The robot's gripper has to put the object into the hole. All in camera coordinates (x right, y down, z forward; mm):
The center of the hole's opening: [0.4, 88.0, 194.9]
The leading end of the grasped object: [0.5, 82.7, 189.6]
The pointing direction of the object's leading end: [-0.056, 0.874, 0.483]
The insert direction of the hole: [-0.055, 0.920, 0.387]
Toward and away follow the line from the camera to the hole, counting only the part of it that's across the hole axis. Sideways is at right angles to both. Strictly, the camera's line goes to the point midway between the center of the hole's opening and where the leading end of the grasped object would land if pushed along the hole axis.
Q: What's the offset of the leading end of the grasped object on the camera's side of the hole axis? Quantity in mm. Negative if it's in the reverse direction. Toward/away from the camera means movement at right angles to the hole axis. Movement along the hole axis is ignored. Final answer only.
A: 2.8
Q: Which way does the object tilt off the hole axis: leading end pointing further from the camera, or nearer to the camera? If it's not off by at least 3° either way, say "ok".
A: Further
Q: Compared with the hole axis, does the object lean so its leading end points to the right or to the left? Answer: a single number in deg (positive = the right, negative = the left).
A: 0
